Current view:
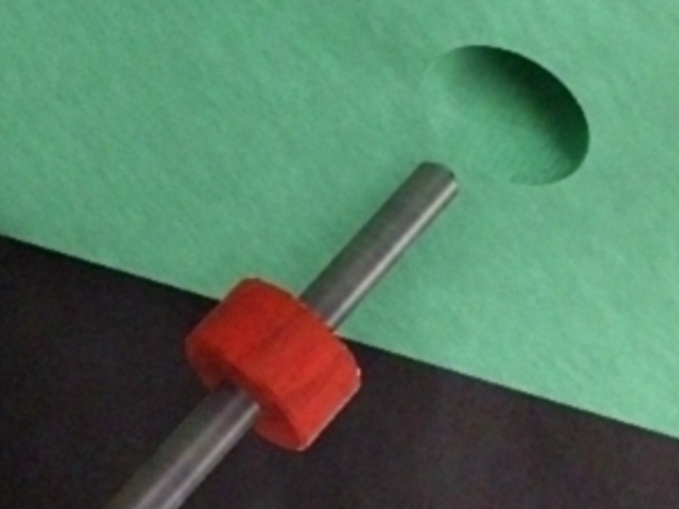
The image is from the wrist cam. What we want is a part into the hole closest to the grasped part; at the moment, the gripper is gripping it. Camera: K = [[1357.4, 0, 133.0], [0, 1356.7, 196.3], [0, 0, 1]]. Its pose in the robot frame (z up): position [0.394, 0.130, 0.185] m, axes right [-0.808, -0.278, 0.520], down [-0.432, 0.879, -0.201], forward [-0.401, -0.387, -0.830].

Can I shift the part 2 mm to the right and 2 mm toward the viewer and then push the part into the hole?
Not yet. Tilt the part's tail end 7° to the right and 13° toward the viewer, pivoting on its leading end. Then make that move, and guide it straight in.

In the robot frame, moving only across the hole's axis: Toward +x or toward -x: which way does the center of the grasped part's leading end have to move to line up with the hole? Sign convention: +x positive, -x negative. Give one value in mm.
0

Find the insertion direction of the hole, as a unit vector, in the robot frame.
[-0.38, -0.93, 0.00]

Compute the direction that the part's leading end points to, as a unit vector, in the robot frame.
[-0.37, -0.90, 0.24]
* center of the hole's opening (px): [502, 117]
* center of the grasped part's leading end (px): [444, 173]
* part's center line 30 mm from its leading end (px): [234, 404]
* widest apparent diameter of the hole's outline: 182 px
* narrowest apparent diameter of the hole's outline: 122 px
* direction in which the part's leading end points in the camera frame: [0.68, -0.68, 0.29]
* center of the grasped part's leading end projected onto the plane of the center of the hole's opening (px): [479, 122]
